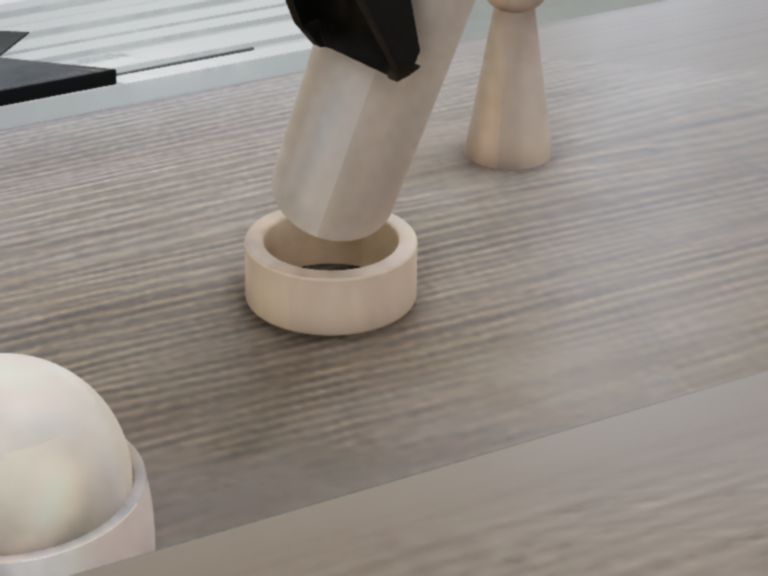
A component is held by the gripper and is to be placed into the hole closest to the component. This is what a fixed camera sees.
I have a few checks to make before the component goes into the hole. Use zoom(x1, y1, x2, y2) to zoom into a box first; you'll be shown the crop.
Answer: zoom(140, 0, 560, 420)
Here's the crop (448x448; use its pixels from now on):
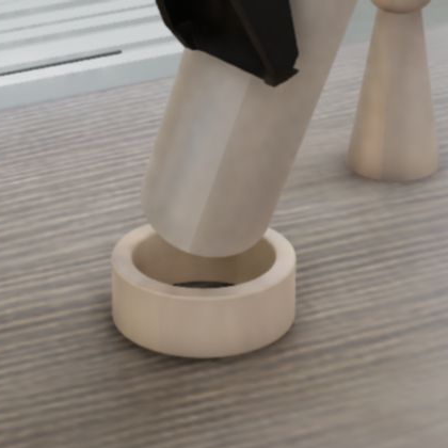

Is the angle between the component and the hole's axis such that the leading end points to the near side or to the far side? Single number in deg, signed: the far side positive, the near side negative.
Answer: 29

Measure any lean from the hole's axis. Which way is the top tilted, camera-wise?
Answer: Toward the camera.

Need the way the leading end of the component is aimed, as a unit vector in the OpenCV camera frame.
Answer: [-0.22, 0.54, 0.81]

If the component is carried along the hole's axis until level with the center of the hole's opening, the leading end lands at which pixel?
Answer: (205, 254)

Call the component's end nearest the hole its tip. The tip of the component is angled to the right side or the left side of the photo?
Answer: It is angled to the left side.

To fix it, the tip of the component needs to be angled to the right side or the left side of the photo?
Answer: It needs to be angled to the right side.

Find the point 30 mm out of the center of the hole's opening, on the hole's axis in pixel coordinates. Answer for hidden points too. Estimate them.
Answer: (203, 129)

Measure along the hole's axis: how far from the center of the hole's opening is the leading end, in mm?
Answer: 13 mm

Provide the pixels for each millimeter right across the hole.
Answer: 4.5

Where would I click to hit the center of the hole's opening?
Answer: (203, 254)

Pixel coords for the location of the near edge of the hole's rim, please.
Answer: (203, 287)

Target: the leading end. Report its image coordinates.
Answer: (205, 202)

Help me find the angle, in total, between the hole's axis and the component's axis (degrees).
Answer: 31°
